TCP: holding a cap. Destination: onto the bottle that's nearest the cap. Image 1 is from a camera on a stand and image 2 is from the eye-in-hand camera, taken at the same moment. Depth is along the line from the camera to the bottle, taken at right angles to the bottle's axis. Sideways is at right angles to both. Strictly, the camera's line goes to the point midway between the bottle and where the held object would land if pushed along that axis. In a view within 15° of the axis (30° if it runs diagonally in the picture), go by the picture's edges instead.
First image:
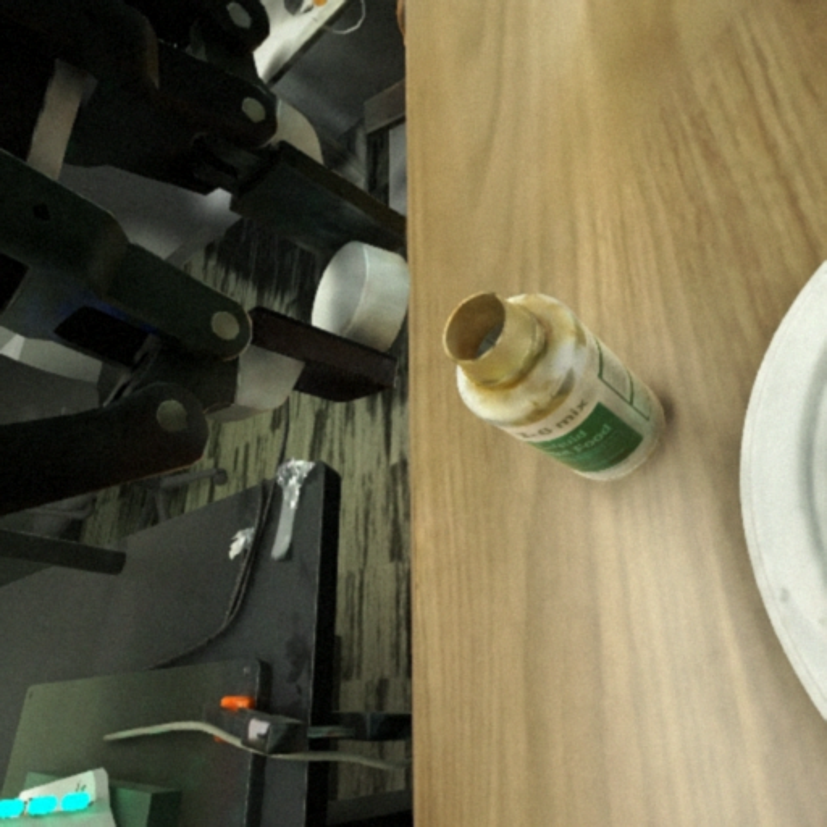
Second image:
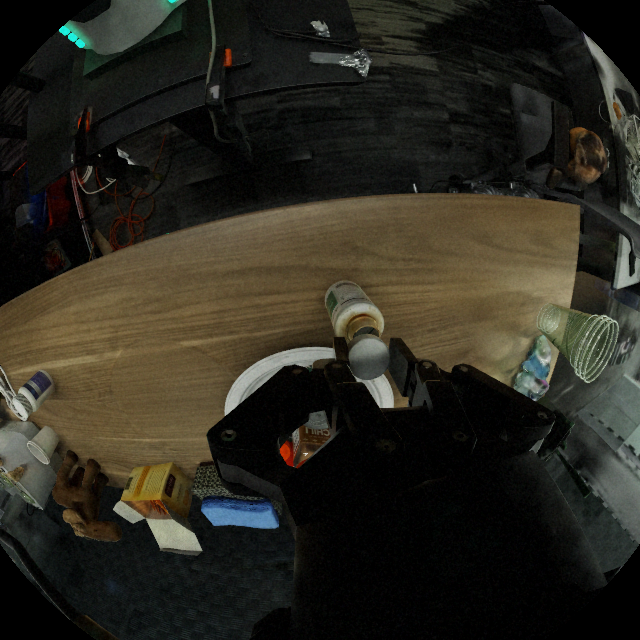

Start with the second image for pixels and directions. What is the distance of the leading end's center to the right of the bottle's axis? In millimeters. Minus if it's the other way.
-5.8

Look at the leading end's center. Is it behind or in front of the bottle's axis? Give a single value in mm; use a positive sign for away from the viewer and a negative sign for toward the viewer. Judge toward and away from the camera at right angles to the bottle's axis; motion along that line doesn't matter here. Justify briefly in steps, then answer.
The second image: leading end at (365, 354), bottle at (366, 338)
The first image: leading end at (379, 310), bottle at (473, 326)
Let g be the gap along the axis, d the offset away from the second image's camera, and s the offset to the right in the second image
s ≈ -5.8 mm
In the second image it looks 8.8 mm out along the axis: 0.52 g + 0.85 d + 0.02 s = 8.8
In the first image it looks 20.9 mm out along the axis: 0.72 g - 0.22 d + 0.66 s = 20.9
Solving: g = 31.6 mm, d = -8.9 mm
Answer: -8.9

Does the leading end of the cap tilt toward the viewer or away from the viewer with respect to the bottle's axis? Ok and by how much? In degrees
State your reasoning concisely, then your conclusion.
If it were straight, the cap would be seen about 34° from end-on
It's seen about 20° from end-on
Its tail end leans 34 - 20 = 14° toward the viewer, so its leading end points away from the viewer
Answer: away, 14°
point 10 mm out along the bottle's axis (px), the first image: (452, 310)
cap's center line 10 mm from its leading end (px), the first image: (342, 297)
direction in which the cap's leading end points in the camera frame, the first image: [0.82, 0.21, 0.53]
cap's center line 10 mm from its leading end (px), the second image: (368, 359)
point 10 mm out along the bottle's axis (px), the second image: (370, 344)
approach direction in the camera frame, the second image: [-0.10, -0.39, 0.91]
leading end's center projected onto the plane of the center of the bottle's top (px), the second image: (354, 333)
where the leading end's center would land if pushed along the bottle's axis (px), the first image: (457, 361)

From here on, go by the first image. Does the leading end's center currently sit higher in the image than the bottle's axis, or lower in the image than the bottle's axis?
lower

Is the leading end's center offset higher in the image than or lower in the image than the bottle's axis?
lower
